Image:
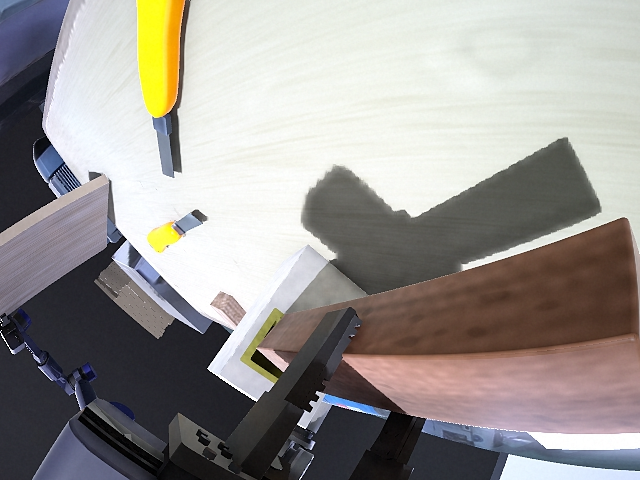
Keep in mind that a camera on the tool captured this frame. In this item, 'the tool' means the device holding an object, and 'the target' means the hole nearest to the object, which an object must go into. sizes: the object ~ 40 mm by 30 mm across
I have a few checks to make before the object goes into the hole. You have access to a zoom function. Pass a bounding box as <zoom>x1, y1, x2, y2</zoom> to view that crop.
<zoom>160, 190, 450, 480</zoom>
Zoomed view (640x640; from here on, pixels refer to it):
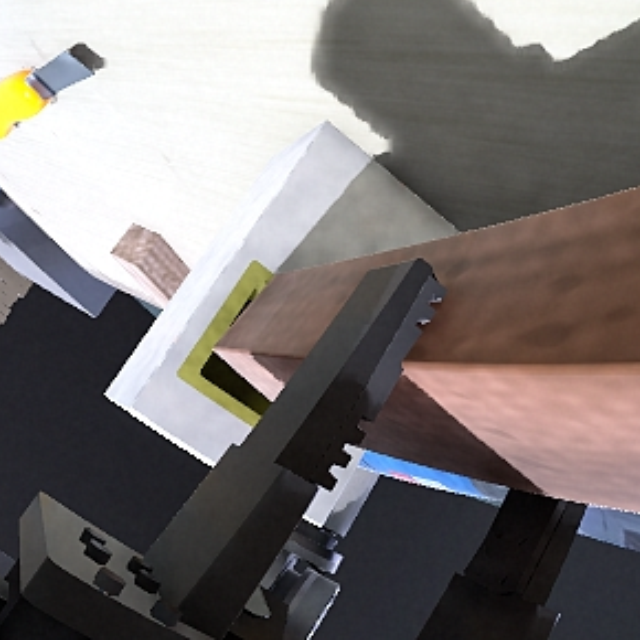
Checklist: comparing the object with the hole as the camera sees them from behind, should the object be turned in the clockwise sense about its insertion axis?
No
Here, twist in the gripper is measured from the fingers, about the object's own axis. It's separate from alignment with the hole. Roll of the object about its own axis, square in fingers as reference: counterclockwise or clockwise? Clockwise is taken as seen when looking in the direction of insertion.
clockwise
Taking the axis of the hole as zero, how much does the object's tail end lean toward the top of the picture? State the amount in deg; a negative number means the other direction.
-1
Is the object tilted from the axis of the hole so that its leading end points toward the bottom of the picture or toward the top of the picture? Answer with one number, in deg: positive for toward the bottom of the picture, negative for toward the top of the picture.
-1
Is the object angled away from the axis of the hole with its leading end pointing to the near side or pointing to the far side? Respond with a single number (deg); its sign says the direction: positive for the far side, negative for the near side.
1
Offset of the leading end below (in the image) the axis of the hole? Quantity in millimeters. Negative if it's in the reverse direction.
-4.1
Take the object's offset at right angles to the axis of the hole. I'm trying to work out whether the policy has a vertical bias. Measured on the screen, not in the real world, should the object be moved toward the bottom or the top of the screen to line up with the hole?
Bottom
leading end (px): (291,354)
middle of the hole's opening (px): (288,367)
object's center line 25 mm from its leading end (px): (326,357)
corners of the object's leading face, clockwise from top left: (274,273), (365,358), (308,433), (210,348)
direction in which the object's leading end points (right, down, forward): [-0.45, 0.28, 0.85]
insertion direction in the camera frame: [-0.46, 0.31, 0.83]
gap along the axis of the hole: 3.3 mm
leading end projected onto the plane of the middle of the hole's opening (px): (287,354)
